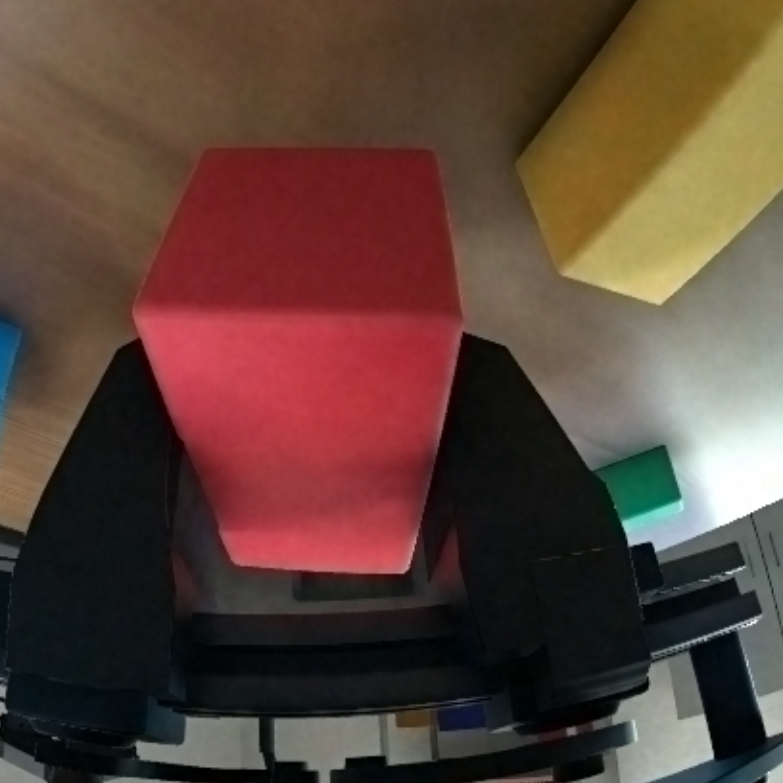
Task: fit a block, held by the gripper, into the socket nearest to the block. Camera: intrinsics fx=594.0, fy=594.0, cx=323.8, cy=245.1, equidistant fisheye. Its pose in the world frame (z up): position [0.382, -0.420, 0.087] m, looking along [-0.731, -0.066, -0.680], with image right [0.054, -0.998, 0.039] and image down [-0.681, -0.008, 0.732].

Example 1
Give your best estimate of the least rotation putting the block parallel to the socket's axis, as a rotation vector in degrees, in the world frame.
[1, -8, 0]

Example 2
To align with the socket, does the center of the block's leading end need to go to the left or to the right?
right

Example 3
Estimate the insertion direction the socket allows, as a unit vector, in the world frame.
[-1.00, -0.07, 0.00]

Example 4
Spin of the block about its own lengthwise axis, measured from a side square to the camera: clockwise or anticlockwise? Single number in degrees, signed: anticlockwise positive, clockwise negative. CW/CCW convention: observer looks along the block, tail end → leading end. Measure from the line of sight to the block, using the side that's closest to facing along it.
-7

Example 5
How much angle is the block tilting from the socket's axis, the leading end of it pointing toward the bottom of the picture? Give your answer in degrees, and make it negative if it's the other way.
8

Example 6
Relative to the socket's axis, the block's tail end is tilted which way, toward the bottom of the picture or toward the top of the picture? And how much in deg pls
8 degrees up

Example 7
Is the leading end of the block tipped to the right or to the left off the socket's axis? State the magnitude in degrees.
1 degree right

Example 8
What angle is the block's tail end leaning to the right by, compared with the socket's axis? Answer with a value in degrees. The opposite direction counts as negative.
-1

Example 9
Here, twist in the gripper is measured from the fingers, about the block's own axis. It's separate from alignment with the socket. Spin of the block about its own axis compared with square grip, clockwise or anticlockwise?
clockwise

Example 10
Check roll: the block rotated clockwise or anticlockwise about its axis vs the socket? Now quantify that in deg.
6 degrees clockwise

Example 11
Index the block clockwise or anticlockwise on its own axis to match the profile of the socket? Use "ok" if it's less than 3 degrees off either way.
anticlockwise

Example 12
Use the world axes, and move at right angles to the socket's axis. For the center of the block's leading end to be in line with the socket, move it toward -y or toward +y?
-y

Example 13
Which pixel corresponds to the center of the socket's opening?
x=360, y=533

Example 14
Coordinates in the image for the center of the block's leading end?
x=324, y=497

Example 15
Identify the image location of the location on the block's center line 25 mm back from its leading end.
x=319, y=419

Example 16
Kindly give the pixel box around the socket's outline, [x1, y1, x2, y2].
[290, 466, 436, 602]

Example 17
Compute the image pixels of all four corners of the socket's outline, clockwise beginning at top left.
x=290, y=473, x=421, y=466, x=436, y=593, x=292, y=602

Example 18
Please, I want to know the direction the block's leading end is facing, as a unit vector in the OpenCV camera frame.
[0.03, 0.78, 0.63]

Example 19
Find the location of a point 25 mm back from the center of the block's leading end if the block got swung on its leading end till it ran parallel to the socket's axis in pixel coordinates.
x=321, y=441

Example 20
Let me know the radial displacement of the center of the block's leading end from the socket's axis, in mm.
7
